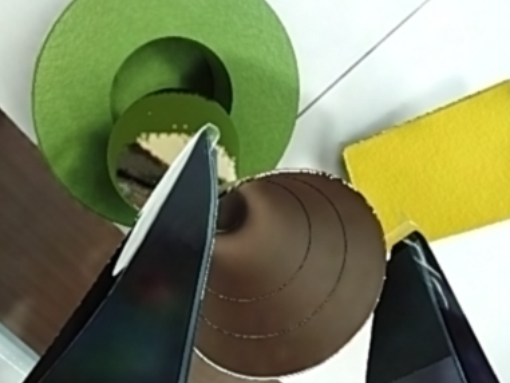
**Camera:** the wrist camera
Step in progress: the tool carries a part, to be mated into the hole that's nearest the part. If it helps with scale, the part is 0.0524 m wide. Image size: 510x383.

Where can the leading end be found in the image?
(174, 155)

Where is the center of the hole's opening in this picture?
(172, 99)

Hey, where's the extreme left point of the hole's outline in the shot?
(109, 104)

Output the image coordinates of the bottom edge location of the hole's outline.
(174, 160)

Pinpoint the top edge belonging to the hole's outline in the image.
(170, 36)

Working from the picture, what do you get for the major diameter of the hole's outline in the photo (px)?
126

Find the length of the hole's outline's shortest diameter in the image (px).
120

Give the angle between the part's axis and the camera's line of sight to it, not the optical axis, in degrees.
14.7

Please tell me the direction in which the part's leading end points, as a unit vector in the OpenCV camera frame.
[-0.31, -0.27, 0.91]

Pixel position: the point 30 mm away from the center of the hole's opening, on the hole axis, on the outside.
(190, 111)

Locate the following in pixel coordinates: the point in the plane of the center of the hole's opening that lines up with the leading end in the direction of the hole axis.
(161, 141)

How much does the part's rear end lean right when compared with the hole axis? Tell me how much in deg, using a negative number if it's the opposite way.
-3.3

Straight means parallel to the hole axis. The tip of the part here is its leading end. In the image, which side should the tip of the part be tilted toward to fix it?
Left

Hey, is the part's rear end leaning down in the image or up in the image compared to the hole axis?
up

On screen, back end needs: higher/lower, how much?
Lower, 3.0°

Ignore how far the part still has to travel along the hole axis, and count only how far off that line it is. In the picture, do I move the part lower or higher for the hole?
Move it higher in the picture.

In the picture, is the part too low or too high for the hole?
It's too low in the picture.

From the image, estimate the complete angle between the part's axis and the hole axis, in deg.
4.4
